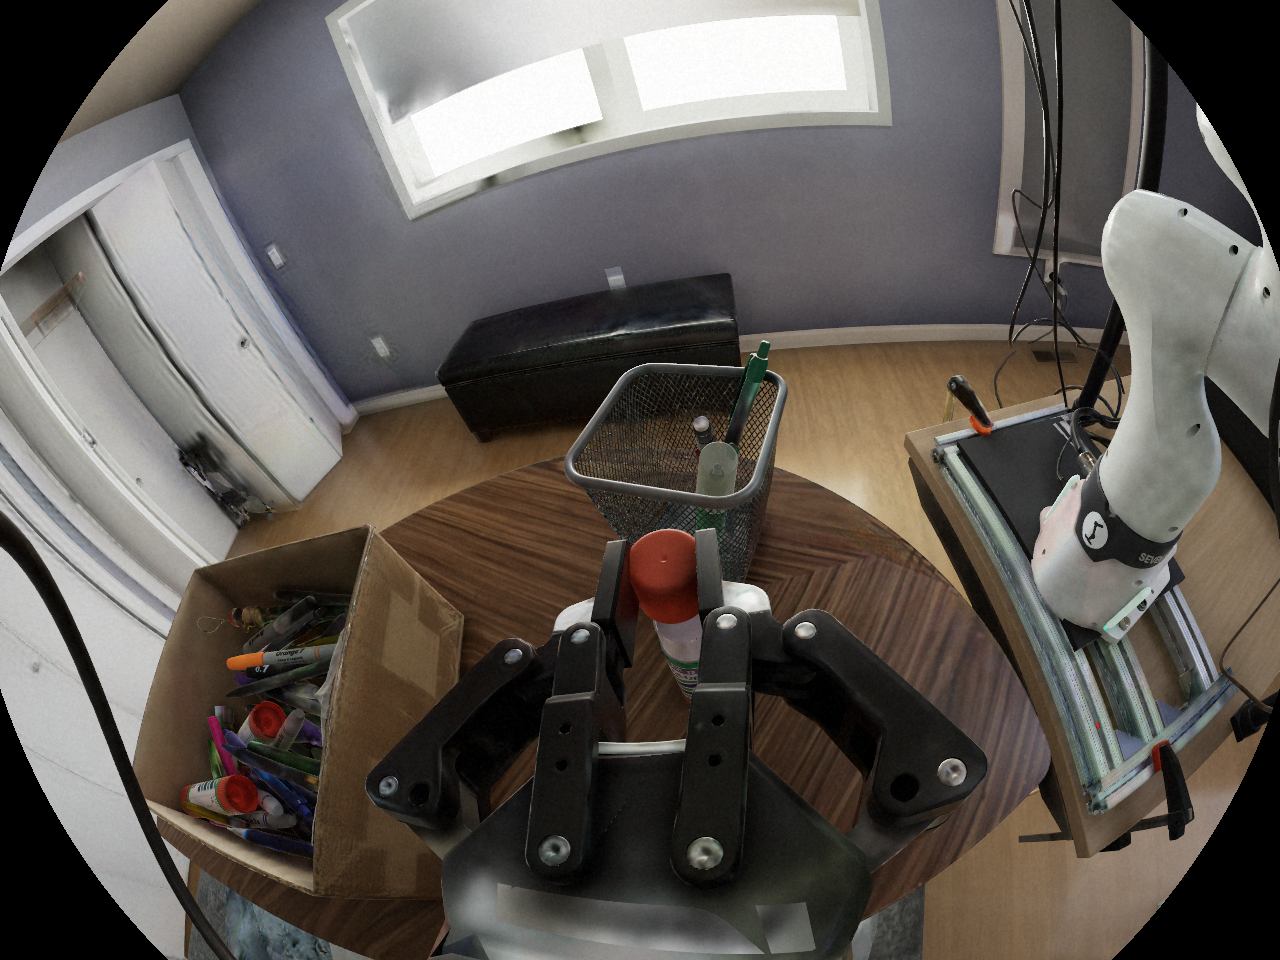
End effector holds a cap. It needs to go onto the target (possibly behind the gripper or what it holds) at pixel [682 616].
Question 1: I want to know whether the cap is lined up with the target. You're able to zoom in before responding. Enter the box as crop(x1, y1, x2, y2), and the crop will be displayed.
crop(610, 530, 740, 660)
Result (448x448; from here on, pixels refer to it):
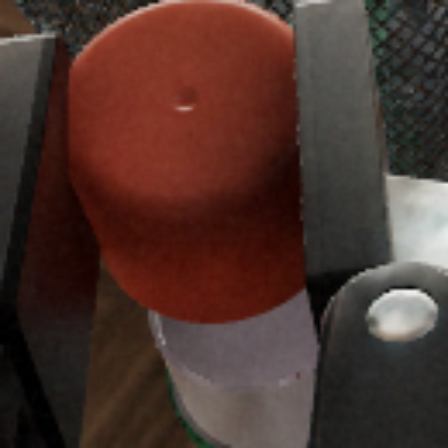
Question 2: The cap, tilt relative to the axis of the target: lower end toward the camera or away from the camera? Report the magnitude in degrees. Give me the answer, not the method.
toward, 1°
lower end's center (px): (220, 212)
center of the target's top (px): (250, 297)
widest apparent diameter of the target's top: 211 px
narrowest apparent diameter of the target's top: 183 px
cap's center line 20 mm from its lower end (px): (187, 108)
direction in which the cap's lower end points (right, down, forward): [0.21, 0.68, 0.70]
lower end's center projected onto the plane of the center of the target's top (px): (241, 276)
